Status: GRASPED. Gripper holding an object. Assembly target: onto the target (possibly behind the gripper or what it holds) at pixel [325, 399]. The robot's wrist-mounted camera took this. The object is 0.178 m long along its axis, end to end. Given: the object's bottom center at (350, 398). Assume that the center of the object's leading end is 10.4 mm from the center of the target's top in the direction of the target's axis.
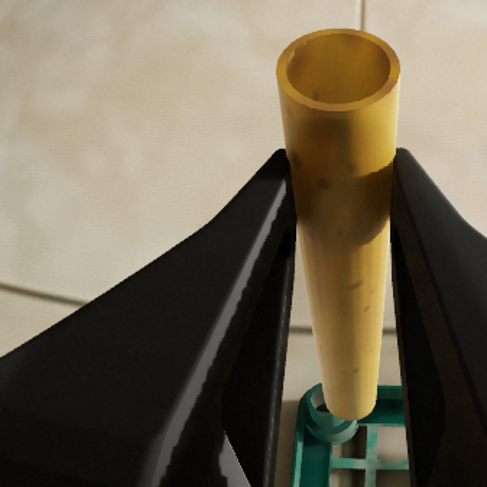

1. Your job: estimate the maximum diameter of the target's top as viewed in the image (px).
39
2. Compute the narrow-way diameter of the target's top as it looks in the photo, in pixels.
34
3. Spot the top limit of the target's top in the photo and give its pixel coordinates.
(326, 382)
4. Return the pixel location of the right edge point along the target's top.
(345, 399)
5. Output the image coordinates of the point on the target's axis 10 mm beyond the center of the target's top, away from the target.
(324, 393)
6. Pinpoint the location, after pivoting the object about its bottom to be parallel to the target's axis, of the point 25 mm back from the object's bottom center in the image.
(348, 381)
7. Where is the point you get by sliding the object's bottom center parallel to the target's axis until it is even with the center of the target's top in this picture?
(351, 404)
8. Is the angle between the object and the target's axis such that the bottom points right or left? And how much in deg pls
0.8° left
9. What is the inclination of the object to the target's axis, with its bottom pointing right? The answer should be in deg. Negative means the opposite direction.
-0.8
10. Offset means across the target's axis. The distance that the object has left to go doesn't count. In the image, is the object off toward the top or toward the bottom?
Bottom
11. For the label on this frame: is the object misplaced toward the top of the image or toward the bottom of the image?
Bottom
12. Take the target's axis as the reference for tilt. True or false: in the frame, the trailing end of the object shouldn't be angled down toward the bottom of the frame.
False
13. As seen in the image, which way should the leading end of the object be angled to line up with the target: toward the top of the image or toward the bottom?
top
